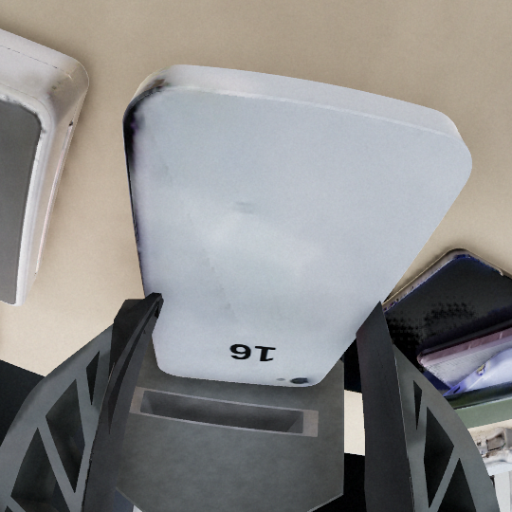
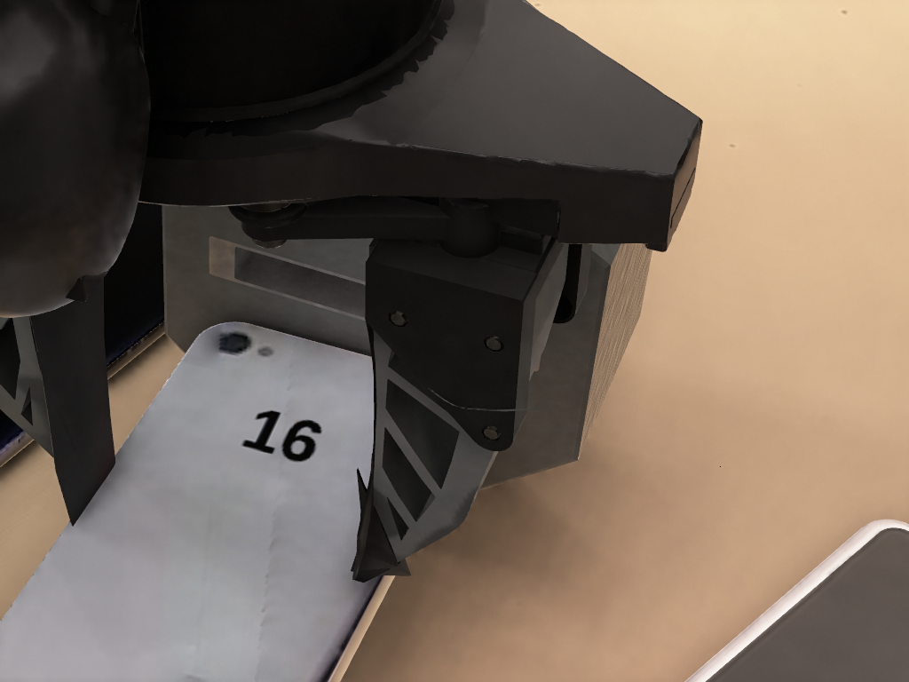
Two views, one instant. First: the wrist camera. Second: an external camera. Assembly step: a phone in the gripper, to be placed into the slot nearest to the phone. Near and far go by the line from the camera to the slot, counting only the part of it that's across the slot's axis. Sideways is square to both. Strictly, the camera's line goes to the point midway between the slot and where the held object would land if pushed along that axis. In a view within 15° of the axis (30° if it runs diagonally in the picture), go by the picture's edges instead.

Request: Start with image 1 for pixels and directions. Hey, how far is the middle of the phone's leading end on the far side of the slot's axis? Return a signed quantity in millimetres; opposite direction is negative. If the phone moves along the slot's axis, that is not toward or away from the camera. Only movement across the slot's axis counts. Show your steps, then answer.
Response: Image 1: leading end at (238, 373), slot at (222, 413)
Image 2: leading end at (345, 362), slot at (372, 303)
Let g be the gap along the axis, d the offset away from image 1's camera, and s the offset to the right in image 1
s ≈ 2.6 mm
In image 1 it looks 16.1 mm out along the axis: 0.28 g + 0.96 d - 0.03 s = 16.1
In image 2 it looks 13.1 mm out along the axis: 0.71 g + 0.68 d + 0.16 s = 13.1
Solving: g = 2.4 mm, d = 16.2 mm
Final answer: 16.2
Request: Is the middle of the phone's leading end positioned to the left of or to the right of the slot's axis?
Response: Right
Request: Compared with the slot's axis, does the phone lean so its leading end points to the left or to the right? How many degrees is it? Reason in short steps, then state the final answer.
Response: Leading end at (238, 373)
50 mm back along its center line: (257, 305)
If it were straight, that would be at (255, 303)
The difference has a component of 2.2 px to the right
At about 3.77 px/mm, that's 2.2 / 3.77 = 0.6 mm
Its rear end leans asin(0.6 / 50) = 1° that way, so its leading end points to the left
Final answer: Left, 1°
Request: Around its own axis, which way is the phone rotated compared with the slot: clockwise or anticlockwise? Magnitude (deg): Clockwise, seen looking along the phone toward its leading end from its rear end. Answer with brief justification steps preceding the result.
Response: Across its leading end, its midline runs from (170, 365) to (305, 378)
Matched to the slot, that would run from (171, 362) to (305, 381)
So it's rolled about 3° anticlockwise
Final answer: Anticlockwise, 3°
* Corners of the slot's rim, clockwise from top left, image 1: (144, 389), (303, 411), (302, 433), (139, 412)
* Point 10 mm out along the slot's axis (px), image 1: (224, 405)
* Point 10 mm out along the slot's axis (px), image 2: (354, 335)
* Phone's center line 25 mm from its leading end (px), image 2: (297, 442)
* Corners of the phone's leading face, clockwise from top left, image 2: (230, 316), (464, 380), (462, 409), (232, 345)
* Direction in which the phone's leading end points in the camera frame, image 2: [0.34, -0.62, 0.71]
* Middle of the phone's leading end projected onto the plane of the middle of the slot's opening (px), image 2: (350, 354)
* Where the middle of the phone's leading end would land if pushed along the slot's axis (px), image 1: (238, 375)
